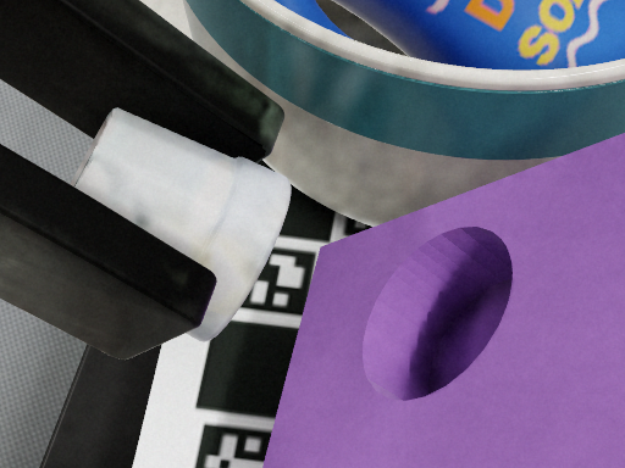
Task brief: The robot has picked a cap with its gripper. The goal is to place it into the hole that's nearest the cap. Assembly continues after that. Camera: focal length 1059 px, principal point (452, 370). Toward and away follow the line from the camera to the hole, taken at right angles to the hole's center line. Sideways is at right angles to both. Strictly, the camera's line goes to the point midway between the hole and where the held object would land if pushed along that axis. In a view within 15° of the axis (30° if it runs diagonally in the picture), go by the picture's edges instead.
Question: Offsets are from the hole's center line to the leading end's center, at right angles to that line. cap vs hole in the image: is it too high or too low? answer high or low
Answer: low
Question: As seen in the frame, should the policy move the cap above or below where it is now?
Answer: Above
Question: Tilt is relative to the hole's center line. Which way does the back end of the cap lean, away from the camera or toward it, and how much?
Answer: Away from the camera, 15 degrees.
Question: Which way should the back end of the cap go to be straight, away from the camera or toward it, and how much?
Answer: Toward the camera, 15 degrees.
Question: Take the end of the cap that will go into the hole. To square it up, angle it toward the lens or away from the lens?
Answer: Away from the lens
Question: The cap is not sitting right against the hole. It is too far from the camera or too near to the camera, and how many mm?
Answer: Too far from the camera, by 12.5 mm.
